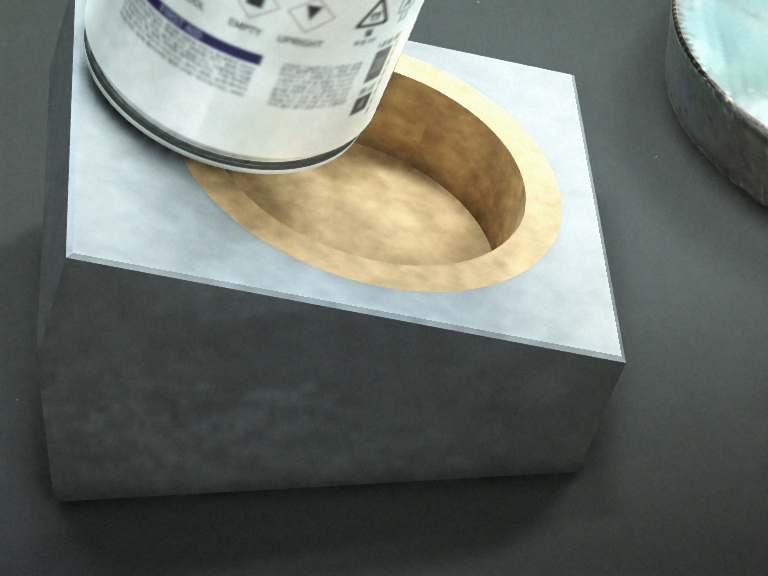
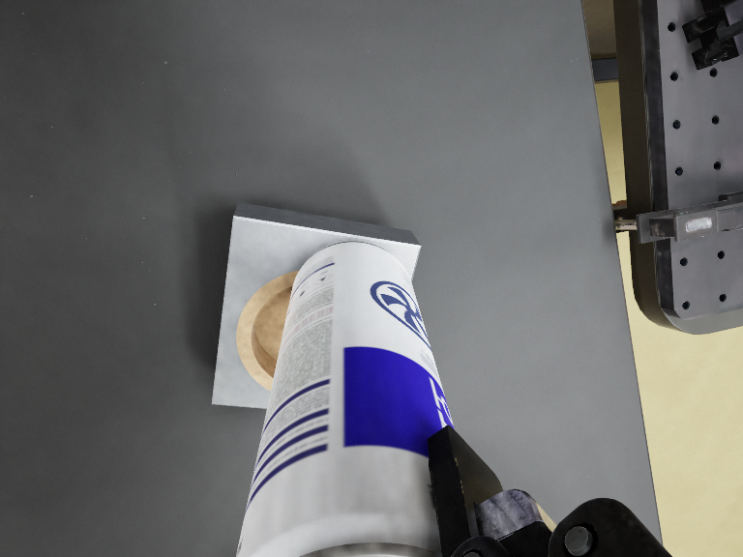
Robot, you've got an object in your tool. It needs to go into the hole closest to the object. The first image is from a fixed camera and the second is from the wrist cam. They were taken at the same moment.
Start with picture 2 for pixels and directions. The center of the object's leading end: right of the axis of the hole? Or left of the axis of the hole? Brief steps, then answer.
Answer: Leading end at (352,294), hole at (313,338)
Gap along the axis ≈ 3.1 mm
Pushed straight in, it lands at (352,291)
Its miss has a component of 45.1 px right
Scale that way ≈ 1.93 px/mm
Offset = 45.1 / 1.93 = 23.4 mm
=> right
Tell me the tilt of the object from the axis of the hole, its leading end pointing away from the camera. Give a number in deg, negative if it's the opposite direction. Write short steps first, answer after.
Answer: Leading end at (352,294)
50 mm back along its center line: (354,346)
If it were straight, that would be at (365,344)
The difference has a component of 0.8 px away from the camera
At about 2.06 px/mm, that's 0.8 / 2.06 = 0.4 mm
Its rear end leans asin(0.4 / 50) = 0° that way
=> 0
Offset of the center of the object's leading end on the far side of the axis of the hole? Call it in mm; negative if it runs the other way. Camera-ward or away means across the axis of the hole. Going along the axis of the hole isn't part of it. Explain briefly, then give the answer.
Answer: Picture 2: leading end at (352,294), hole at (313,338)
Picture 1: leading end at (225,71), hole at (369,157)
Let g be the gap along the axis, d the offset away from picture 2's camera, and s the offset to the right in picture 2
s ≈ 23.3 mm
In picture 2 it looks -20.6 mm out along the axis: 0.5 g + 0.86 d - 0.07 s = -20.6
In picture 1 it looks 6.3 mm out along the axis: 0.82 g + 0.31 d + 0.48 s = 6.3
Solving: g = 3.1 mm, d = -23.8 mm
=> -23.8
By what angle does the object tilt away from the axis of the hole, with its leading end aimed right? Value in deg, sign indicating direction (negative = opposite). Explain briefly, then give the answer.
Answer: Leading end at (352,294)
50 mm back along its center line: (354,346)
If it were straight, that would be at (365,344)
The difference has a component of 11.2 px left
At about 2.4 px/mm, that's 11.2 / 2.4 = 4.7 mm
Its rear end leans asin(4.7 / 50) = 5° that way, so its leading end points right
=> +5
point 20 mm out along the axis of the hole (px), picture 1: (398,77)
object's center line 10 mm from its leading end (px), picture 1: (240,34)
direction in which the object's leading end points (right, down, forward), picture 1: [-0.32, 0.68, 0.65]
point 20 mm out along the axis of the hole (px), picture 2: (315,359)
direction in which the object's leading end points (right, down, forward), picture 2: [-0.05, -0.41, 0.91]
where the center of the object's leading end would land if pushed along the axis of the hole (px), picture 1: (221,84)
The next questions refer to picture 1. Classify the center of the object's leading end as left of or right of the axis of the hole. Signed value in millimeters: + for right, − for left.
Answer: -32.2
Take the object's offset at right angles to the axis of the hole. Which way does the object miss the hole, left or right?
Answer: left
